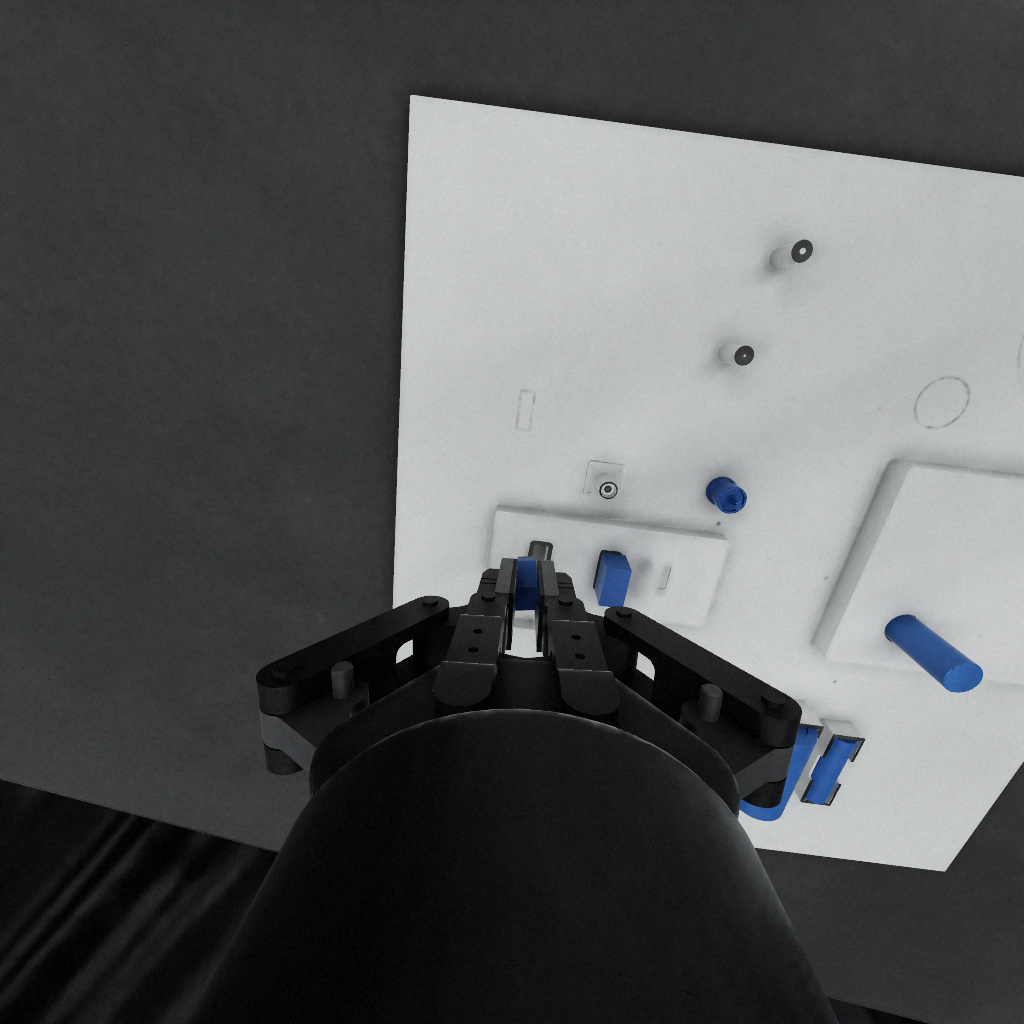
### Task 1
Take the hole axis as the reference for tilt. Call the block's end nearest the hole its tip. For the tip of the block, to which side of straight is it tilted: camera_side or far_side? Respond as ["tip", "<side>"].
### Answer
["tip", "far_side"]
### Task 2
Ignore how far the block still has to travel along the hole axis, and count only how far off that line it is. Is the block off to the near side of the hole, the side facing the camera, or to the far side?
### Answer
near
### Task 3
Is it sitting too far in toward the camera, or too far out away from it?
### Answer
Too far in toward the camera
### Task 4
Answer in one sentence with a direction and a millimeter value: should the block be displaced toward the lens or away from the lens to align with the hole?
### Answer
It should be displaced 7.8 mm away from the lens.
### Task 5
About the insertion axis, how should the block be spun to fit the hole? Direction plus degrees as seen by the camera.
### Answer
CW 11°
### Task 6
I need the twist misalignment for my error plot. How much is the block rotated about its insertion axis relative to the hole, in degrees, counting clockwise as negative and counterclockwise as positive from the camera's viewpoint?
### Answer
11°
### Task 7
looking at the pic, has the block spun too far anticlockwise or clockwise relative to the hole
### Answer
anticlockwise
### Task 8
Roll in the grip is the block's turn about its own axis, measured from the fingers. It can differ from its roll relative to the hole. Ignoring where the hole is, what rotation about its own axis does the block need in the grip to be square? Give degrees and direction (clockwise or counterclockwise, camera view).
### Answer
6° clockwise
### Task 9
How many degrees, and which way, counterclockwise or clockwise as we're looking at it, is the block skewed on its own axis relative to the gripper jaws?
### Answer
6 degrees counterclockwise
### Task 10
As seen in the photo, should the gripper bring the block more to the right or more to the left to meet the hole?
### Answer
It should bring it more to the right.
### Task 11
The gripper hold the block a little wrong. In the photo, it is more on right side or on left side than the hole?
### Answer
Left side
